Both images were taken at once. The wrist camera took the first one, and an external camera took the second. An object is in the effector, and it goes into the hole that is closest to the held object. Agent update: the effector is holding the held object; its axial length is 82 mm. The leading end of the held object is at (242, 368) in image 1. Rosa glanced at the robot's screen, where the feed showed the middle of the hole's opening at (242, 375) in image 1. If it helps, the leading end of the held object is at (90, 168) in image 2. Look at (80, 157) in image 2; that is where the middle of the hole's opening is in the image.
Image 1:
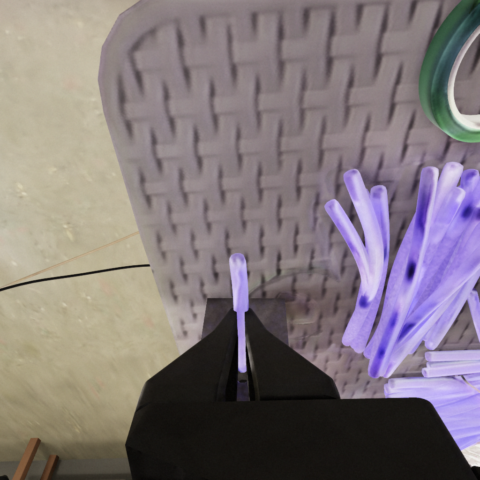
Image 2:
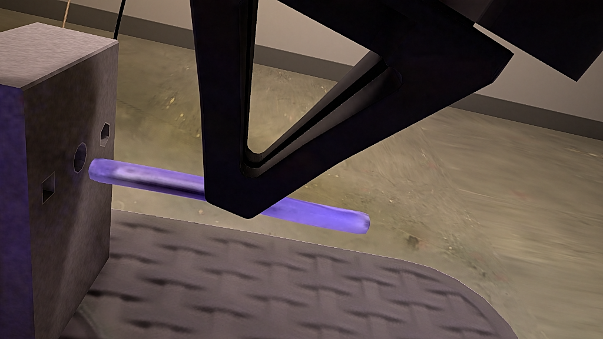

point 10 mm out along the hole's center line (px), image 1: (242, 365)
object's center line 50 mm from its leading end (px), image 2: (263, 203)
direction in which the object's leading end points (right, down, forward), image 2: [-0.97, -0.21, -0.09]
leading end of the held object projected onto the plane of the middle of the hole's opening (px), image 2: (80, 166)
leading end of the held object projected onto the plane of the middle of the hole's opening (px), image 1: (242, 371)
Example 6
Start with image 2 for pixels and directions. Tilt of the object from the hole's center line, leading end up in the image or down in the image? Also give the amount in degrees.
0°
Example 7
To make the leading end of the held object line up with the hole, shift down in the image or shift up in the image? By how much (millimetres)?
up, 2 mm
